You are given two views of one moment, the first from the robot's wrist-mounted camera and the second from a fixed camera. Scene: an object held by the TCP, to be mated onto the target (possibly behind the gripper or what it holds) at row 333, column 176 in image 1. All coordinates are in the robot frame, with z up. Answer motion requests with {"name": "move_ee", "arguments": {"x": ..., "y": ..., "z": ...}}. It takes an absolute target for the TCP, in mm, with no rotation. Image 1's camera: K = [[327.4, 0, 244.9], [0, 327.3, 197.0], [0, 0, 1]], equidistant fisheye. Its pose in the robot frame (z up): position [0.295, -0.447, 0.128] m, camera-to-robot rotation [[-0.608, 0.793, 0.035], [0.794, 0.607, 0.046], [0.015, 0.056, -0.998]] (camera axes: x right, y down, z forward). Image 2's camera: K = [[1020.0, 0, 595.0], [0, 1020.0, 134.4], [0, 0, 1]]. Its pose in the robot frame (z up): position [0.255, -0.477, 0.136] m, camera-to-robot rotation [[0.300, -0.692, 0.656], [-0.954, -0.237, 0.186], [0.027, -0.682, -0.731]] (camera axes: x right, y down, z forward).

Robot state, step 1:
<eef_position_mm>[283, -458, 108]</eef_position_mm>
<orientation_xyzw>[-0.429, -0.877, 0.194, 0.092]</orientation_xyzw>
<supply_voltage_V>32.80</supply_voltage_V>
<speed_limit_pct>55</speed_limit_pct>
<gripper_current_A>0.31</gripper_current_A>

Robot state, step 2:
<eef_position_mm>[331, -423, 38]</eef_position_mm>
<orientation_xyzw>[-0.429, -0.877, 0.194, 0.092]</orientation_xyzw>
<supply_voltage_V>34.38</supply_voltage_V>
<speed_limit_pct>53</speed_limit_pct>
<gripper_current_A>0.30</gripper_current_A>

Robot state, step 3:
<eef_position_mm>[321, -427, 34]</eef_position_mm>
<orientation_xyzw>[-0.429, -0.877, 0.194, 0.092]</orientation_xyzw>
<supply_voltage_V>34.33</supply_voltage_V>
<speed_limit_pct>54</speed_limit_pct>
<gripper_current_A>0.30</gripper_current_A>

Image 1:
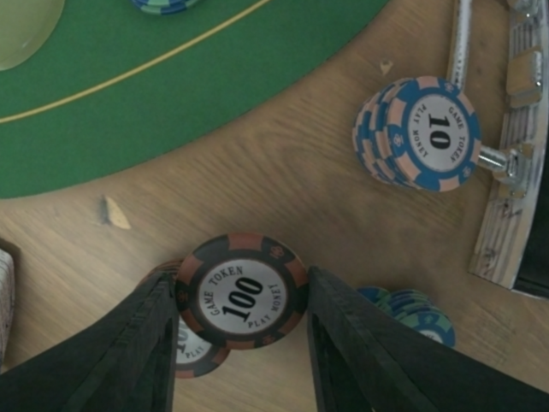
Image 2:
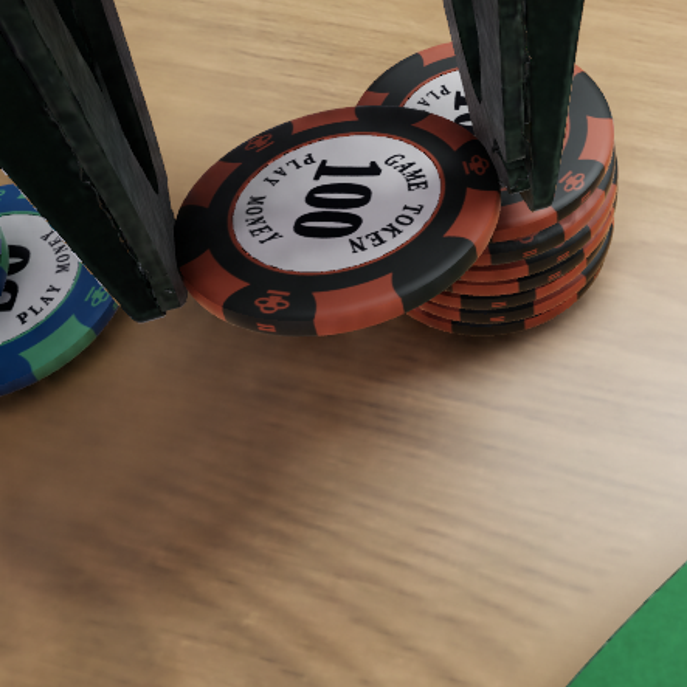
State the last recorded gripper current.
0.30 A
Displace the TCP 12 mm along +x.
{"name": "move_ee", "arguments": {"x": 333, "y": -427, "z": 34}}
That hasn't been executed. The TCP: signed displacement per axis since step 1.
[38, 31, -74]
